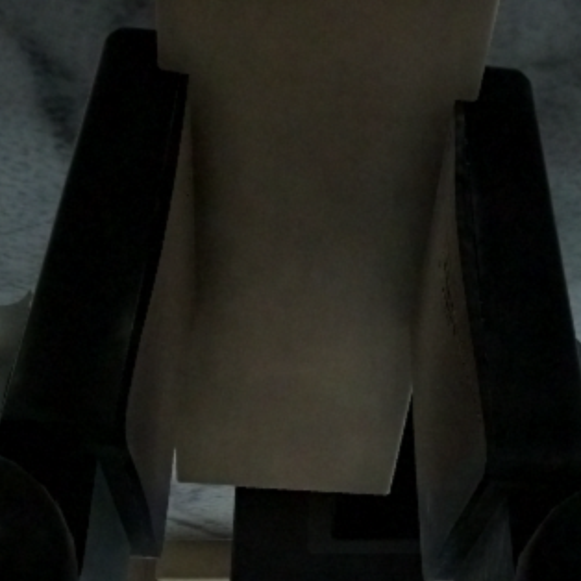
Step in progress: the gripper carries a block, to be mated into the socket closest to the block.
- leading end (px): [286, 442]
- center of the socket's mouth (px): [431, 475]
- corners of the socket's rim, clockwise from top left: [331, 416], [526, 415], [538, 538], [330, 539]
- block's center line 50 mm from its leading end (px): [323, 24]
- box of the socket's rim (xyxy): [330, 415, 538, 539]
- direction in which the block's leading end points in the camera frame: [-0.10, 0.73, 0.68]
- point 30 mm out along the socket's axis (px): [456, 383]
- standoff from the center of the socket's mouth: 10.8 mm
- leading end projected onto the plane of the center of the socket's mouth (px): [292, 470]

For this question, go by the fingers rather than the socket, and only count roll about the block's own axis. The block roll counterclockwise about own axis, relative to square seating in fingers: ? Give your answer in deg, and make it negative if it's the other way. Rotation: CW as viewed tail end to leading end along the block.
0

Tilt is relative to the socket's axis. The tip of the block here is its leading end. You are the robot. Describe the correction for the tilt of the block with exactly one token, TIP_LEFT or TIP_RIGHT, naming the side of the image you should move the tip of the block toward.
TIP_RIGHT

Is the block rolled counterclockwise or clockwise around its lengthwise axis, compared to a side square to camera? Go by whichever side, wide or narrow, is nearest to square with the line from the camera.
counterclockwise

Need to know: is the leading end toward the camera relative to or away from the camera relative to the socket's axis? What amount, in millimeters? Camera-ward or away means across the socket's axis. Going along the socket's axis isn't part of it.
away, 0.3 mm

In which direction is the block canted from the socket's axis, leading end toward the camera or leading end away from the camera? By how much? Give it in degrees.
toward, 23°
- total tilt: 23°
